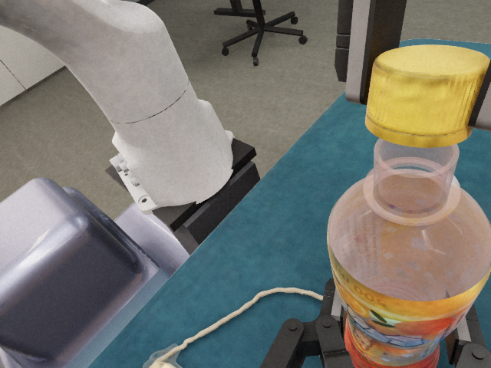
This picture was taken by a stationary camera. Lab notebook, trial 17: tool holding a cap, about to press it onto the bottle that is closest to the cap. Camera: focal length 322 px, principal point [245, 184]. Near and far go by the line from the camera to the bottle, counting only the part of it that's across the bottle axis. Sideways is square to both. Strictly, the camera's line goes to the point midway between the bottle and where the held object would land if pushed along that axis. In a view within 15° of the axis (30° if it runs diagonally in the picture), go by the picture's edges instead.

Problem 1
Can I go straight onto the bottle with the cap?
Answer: Not yet. Tilt the cap's top 4 degrees left and 14 degrees to the near side, pivoting on its bottom. Move the cap 3.0 mm to the near side. Then guide it straight on.
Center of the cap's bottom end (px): [415, 123]
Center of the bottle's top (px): [414, 149]
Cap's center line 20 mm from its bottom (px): [430, 58]
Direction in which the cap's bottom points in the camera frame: [0.11, 0.80, 0.59]
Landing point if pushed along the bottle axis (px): [412, 143]
